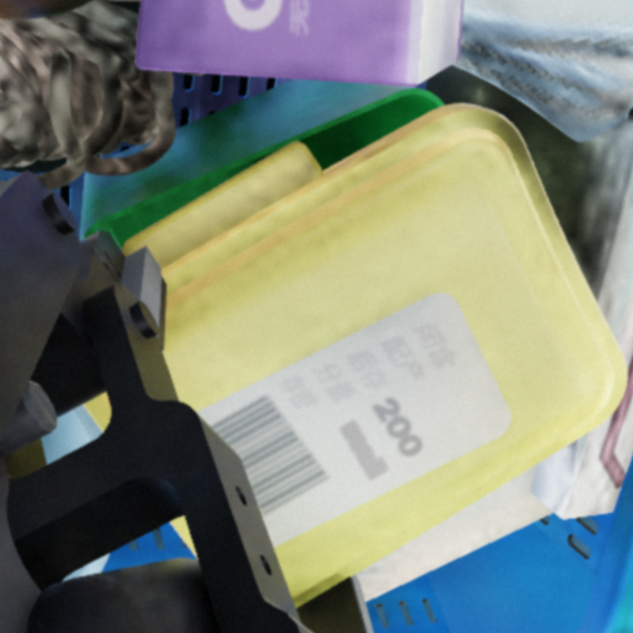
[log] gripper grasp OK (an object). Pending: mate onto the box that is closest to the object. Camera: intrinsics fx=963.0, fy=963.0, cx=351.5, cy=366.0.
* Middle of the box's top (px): [309, 292]
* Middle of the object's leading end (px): [354, 351]
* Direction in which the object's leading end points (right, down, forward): [-0.25, -0.34, 0.91]
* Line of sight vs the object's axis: 24.2°
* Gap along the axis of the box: 3.6 cm
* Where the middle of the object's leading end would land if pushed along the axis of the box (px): [305, 288]
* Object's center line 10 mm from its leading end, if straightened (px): [370, 372]
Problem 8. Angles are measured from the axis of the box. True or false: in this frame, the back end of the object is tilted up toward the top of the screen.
True
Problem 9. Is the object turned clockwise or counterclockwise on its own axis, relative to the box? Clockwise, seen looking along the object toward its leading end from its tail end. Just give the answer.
Counterclockwise
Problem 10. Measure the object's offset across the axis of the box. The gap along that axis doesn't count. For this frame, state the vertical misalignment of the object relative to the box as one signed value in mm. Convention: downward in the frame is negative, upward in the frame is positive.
+1 mm
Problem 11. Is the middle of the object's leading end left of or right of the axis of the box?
Left
